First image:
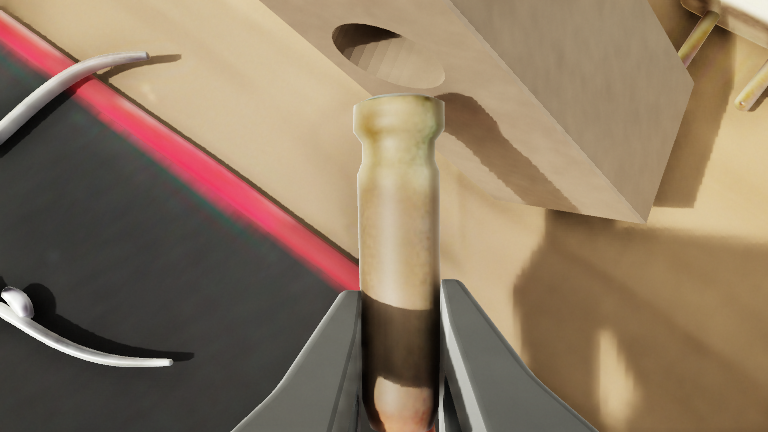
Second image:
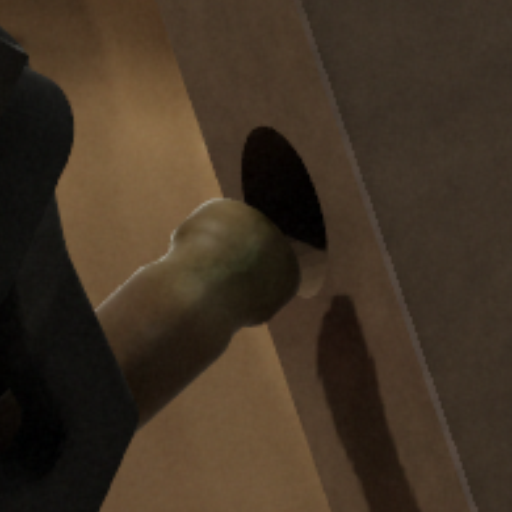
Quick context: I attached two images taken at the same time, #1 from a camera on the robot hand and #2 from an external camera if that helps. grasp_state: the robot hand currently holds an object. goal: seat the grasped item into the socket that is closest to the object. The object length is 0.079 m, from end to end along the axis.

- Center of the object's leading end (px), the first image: (398, 98)
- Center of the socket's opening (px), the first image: (387, 57)
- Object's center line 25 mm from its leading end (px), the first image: (405, 254)
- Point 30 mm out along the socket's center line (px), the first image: (313, 224)
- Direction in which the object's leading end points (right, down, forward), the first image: [-0.04, -1.00, 0.04]
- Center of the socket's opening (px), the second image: (283, 211)
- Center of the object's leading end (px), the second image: (253, 245)
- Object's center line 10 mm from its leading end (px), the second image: (197, 301)
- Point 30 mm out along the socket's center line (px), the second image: (30, 290)
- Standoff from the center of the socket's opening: 5.9 mm
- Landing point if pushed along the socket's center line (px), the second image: (302, 230)
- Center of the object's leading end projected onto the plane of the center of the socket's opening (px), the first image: (412, 66)
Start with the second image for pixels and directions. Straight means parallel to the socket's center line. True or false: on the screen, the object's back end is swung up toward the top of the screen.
False
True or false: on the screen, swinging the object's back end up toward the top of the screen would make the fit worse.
False
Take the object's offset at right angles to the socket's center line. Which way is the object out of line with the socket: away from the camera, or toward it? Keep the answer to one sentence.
It is out of line toward the camera.
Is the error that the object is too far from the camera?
No
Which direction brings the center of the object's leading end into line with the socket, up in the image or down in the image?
Up
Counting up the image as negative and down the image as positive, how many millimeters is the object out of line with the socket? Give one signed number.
+2.5 mm
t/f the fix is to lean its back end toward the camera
false
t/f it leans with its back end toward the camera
true
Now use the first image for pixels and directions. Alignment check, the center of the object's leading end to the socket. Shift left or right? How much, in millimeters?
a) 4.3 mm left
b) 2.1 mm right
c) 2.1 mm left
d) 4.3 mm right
a
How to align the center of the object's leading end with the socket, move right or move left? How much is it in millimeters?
4.3 mm left
